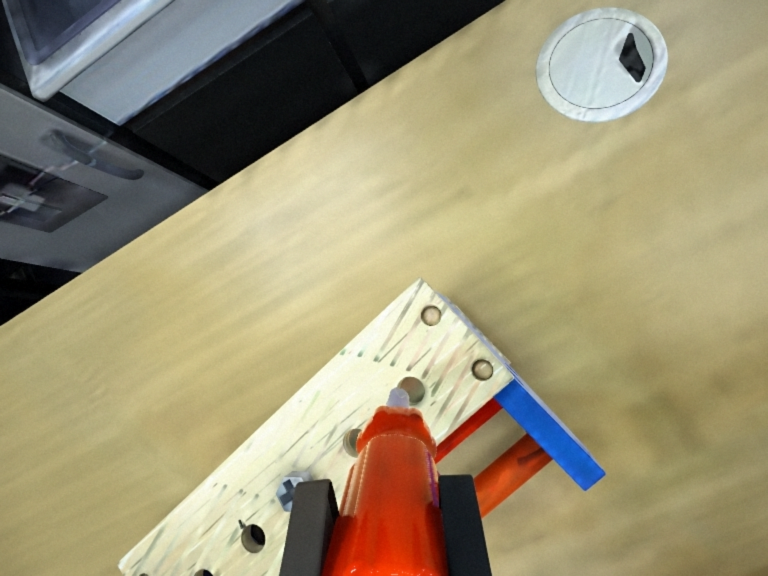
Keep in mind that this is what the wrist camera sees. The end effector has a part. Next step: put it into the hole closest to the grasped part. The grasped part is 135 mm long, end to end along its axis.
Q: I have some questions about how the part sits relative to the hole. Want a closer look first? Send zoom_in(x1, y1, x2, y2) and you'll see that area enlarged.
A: zoom_in(340, 340, 440, 440)
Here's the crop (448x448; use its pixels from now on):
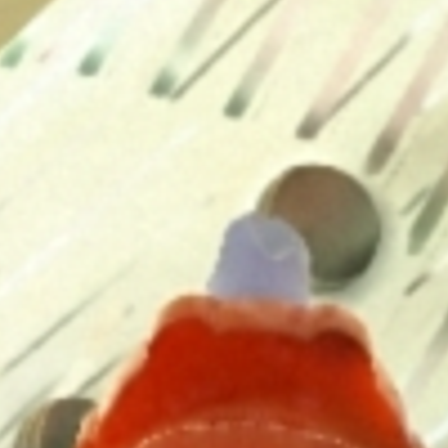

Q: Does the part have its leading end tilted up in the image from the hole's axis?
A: yes

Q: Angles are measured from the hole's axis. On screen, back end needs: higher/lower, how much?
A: Higher, 10°

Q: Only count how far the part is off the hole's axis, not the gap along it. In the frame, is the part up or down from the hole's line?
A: It's up from the line in the frame.

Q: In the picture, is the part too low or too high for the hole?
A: It's too high in the picture.
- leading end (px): (259, 232)
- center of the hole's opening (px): (314, 227)
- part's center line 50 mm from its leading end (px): (255, 420)
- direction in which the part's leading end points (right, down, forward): [0.04, -0.05, 1.00]
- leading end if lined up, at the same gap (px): (261, 258)
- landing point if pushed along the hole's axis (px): (312, 204)
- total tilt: 16 degrees
